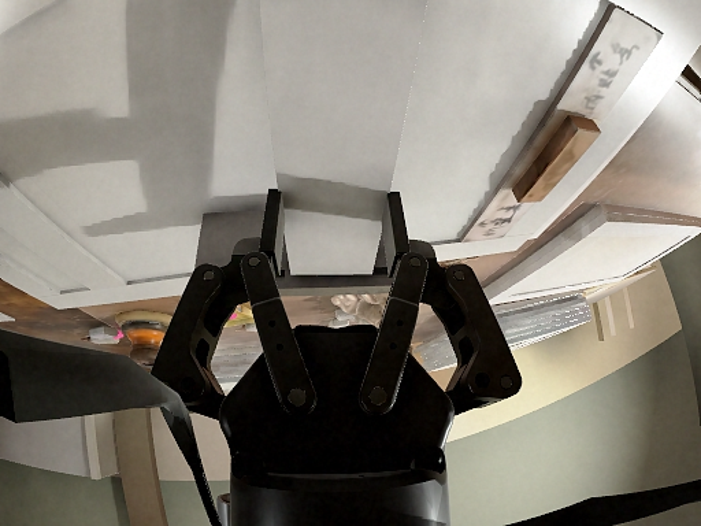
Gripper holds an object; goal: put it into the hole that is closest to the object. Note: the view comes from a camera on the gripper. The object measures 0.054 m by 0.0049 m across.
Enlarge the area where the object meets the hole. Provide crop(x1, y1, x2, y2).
crop(110, 80, 460, 430)
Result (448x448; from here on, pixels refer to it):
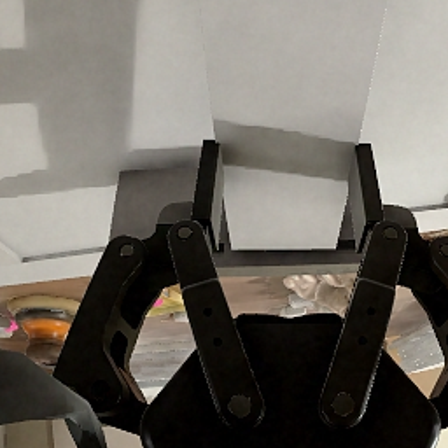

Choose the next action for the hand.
Swing the object's back end 10° towards the camera, pivoting on its leading end. Shift the object 17 mm right and 4 mm away from the camera. Then push it straight in.

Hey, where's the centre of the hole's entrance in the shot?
[316, 245]

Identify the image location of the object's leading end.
[283, 245]

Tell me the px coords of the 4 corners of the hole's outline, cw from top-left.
[264, 242], [366, 239], [367, 249], [265, 251]

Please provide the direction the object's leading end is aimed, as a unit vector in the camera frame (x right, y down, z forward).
[-0.06, 0.55, 0.83]

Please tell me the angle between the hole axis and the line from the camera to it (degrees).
23°

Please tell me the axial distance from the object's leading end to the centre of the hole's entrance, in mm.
4 mm

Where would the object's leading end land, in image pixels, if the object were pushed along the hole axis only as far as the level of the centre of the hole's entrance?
[283, 248]
